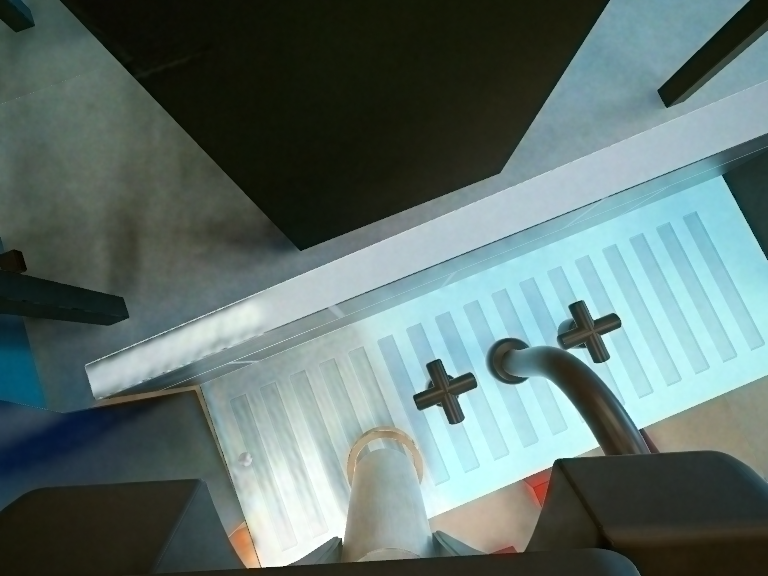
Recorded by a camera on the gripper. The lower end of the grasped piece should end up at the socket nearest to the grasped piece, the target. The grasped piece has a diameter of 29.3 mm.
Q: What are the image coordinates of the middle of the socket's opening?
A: [385, 469]

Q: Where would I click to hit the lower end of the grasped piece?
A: [385, 480]

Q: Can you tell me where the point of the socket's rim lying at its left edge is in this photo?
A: [354, 469]

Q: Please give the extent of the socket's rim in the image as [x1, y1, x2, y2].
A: [354, 438, 415, 502]

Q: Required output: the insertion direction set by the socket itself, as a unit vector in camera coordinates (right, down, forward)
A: [0.00, 0.15, 0.99]

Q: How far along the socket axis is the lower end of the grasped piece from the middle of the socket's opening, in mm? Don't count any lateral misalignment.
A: Hard to tell from nearly end-on: roughly 17 to 45 mm. A look from the side would help.

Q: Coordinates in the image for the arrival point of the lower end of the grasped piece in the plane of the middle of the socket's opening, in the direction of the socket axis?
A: [385, 462]

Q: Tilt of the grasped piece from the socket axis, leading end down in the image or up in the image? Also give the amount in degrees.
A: Up, 6°

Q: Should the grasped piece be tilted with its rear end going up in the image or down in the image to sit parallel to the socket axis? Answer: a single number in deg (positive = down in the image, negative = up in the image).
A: -6

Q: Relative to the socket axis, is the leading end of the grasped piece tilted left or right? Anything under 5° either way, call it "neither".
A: neither

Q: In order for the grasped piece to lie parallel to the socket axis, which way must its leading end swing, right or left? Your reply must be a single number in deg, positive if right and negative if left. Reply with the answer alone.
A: 1

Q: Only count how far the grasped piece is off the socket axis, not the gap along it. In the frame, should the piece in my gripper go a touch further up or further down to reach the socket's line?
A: down

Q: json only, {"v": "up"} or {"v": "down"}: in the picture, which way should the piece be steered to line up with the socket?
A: {"v": "down"}
